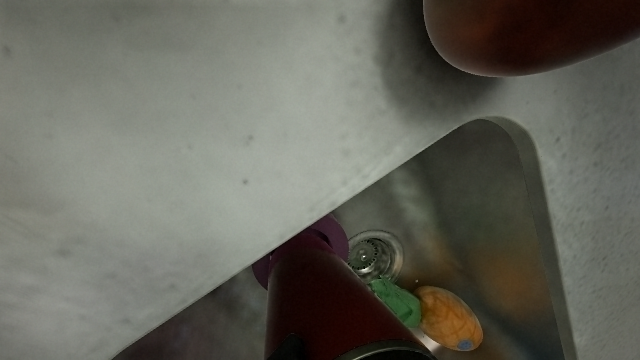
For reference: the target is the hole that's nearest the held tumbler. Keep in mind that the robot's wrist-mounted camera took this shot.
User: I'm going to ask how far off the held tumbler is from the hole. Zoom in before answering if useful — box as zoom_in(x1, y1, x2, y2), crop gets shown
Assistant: zoom_in(220, 160, 420, 360)
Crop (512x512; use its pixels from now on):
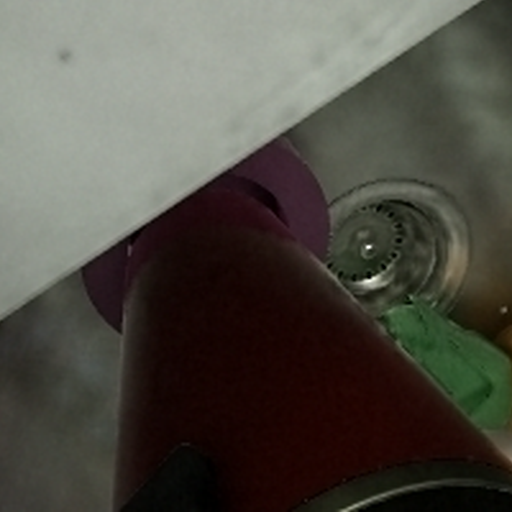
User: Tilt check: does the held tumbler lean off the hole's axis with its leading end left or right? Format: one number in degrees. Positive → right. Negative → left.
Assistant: -4.4
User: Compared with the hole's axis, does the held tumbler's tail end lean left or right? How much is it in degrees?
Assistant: right, 4.4°
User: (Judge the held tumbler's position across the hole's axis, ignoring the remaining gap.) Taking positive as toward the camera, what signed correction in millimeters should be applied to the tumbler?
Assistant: -3.3 mm
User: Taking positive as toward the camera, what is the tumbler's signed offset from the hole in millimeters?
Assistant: +3.3 mm
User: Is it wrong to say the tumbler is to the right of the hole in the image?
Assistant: Yes
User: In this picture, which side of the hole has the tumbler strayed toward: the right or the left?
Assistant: It has strayed toward the left.
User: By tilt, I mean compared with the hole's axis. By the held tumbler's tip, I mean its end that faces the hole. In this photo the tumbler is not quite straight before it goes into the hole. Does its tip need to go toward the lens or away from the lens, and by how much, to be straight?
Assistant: Toward the lens, 5.4°
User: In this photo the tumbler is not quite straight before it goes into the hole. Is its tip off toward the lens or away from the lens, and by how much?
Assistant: Away from the lens, 5.4°
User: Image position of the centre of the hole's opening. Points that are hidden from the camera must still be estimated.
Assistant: (212, 248)
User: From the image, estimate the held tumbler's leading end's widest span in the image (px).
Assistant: 170 px
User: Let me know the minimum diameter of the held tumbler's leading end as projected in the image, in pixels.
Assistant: 145 px
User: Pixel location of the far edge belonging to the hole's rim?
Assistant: (226, 314)
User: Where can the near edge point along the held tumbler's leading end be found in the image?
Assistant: (192, 192)
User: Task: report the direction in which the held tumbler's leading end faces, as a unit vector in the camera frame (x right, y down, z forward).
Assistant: [-0.28, -0.12, 0.95]
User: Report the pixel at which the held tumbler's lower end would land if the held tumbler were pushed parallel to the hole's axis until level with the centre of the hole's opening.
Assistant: (204, 244)
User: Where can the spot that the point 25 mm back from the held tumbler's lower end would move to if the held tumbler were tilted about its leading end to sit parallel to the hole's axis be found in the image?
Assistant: (219, 309)
